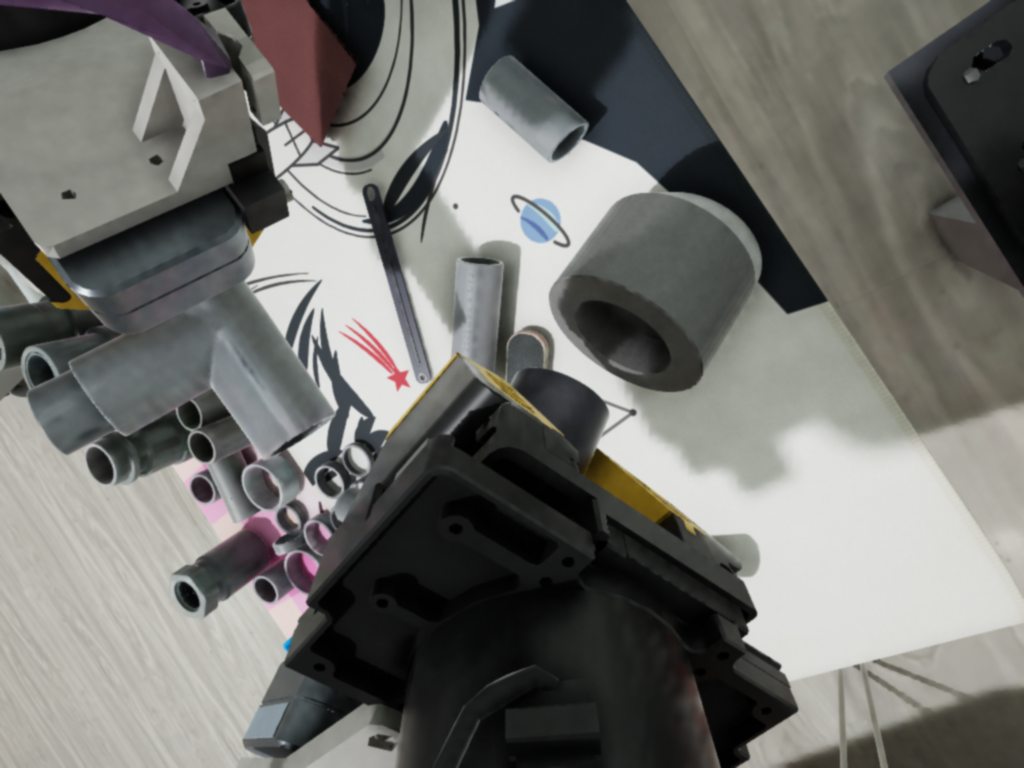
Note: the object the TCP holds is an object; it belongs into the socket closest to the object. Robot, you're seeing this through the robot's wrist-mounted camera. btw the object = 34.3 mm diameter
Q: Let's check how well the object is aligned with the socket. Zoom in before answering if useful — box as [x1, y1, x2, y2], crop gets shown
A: [490, 190, 730, 430]
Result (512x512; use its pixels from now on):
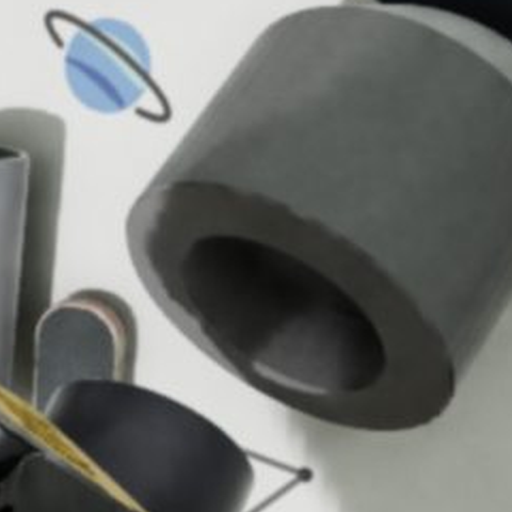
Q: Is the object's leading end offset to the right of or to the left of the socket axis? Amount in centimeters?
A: 0.6 cm left
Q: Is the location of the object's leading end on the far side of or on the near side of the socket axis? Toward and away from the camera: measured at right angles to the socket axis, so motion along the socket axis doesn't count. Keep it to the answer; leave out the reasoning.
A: near side
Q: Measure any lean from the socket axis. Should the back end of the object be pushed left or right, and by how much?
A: Left, 8°
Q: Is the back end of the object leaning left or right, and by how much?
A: Right, 8°
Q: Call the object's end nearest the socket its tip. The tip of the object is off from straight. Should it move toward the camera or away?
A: toward
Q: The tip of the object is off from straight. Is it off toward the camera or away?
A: away
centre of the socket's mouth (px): [279, 316]
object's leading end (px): [152, 442]
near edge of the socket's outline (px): [313, 268]
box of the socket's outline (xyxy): [180, 235, 385, 391]
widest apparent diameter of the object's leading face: 220 px
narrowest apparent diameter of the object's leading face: 91 px
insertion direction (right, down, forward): [0.56, -0.77, 0.31]
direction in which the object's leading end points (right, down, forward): [0.42, -0.81, 0.40]
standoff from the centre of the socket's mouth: 3.1 cm
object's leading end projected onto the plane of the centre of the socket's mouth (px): [253, 294]
